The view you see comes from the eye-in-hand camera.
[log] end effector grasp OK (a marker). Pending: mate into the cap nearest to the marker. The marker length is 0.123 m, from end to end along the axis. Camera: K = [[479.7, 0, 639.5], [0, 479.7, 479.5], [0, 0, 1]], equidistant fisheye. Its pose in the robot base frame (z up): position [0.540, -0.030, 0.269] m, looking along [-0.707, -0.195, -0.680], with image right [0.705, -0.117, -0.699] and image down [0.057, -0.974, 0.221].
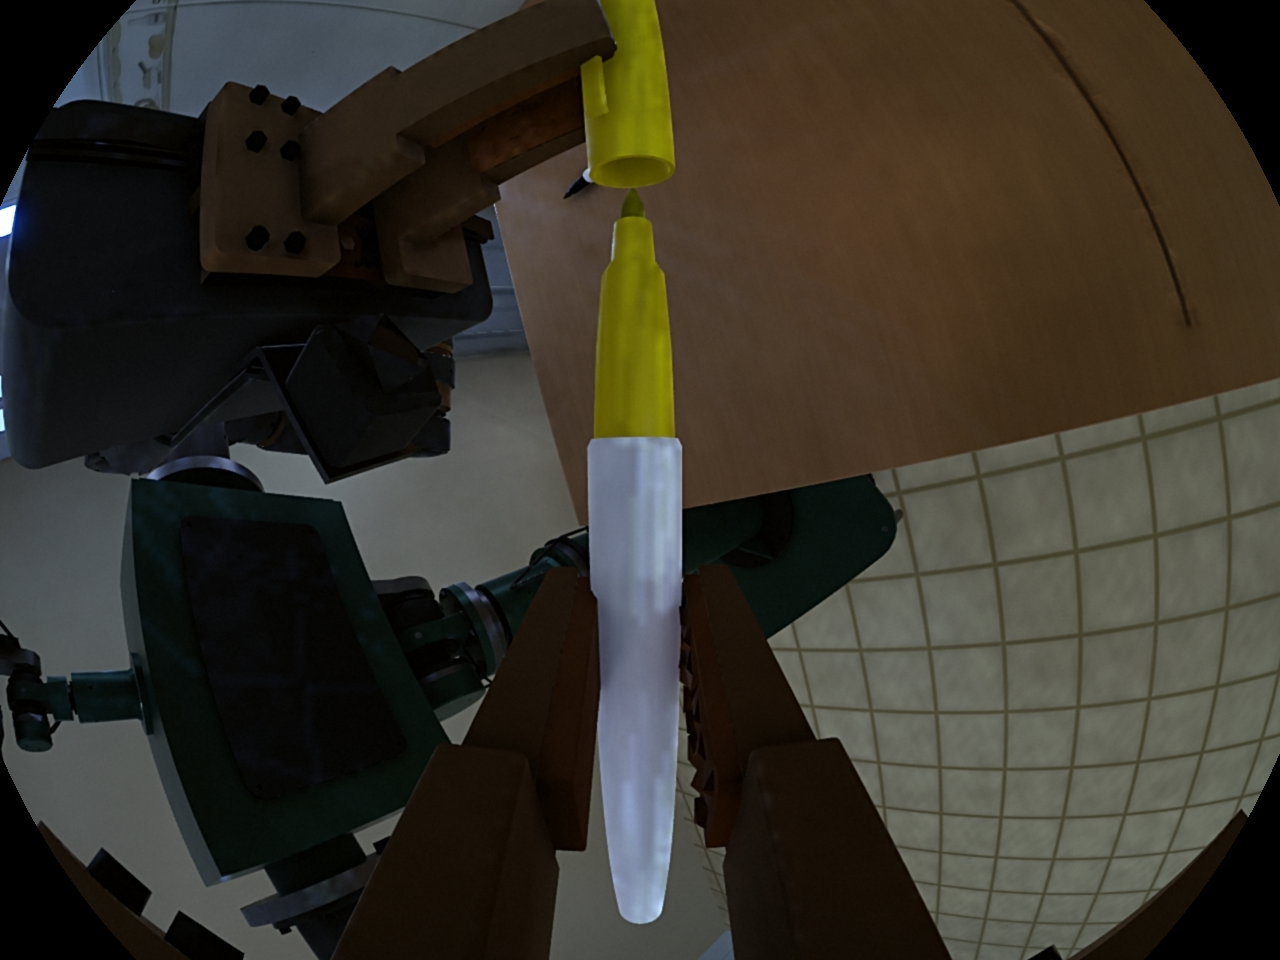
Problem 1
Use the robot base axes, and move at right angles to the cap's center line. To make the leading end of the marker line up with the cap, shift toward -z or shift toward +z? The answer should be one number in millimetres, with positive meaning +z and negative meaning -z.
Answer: -3.2
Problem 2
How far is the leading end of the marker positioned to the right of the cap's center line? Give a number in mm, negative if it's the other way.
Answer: -0.1
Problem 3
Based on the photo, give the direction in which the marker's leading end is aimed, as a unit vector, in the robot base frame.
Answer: [-0.03, 0.98, -0.19]
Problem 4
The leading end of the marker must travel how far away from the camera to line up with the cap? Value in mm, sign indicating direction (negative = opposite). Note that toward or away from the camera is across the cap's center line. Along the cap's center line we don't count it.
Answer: 4.3
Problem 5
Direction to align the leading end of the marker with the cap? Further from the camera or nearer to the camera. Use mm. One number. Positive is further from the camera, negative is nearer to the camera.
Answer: 4.3
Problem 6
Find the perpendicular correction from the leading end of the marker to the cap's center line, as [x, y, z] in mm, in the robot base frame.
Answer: [-2.9, 0.1, -3.2]
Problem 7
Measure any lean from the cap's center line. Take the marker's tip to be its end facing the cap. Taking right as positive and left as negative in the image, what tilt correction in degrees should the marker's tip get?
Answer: -3°
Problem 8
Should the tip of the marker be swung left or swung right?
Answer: It should be swung left.
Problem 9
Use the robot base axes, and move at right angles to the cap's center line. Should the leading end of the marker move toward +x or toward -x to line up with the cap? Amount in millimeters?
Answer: -x, 2.9 mm
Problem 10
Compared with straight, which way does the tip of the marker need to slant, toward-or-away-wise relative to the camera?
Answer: Toward the camera
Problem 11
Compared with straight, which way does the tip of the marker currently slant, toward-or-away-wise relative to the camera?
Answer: Away from the camera
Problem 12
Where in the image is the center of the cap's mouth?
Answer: (632, 172)
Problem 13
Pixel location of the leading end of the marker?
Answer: (632, 190)
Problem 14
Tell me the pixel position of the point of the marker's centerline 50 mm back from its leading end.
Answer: (635, 547)
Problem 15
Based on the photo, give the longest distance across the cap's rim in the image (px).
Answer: 76 px
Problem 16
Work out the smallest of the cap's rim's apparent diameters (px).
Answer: 29 px
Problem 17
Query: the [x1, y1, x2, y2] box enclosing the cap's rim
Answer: [594, 157, 669, 186]
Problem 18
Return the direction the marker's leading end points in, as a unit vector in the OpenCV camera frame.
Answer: [-0.01, -1.00, -0.04]
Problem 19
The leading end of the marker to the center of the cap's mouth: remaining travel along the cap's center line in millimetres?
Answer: 4.8 mm
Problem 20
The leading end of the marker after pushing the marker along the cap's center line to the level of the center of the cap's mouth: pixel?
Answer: (630, 161)
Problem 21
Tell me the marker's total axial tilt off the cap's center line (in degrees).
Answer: 11 degrees
